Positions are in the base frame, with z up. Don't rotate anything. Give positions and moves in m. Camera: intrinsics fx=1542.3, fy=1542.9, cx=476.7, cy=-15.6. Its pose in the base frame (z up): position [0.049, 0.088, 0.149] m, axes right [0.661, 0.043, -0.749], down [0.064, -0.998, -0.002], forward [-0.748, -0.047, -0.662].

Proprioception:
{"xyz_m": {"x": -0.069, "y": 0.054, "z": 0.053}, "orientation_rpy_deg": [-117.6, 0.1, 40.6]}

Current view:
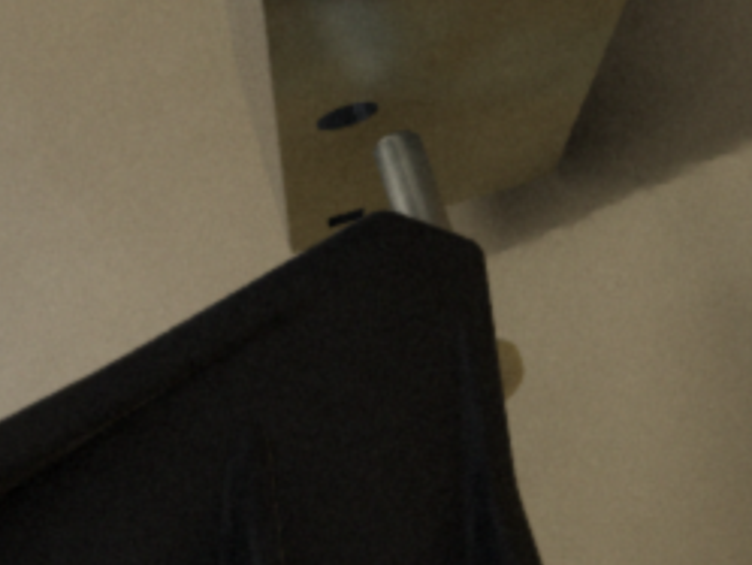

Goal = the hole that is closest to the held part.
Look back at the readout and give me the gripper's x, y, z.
{"x": -0.069, "y": 0.054, "z": 0.053}
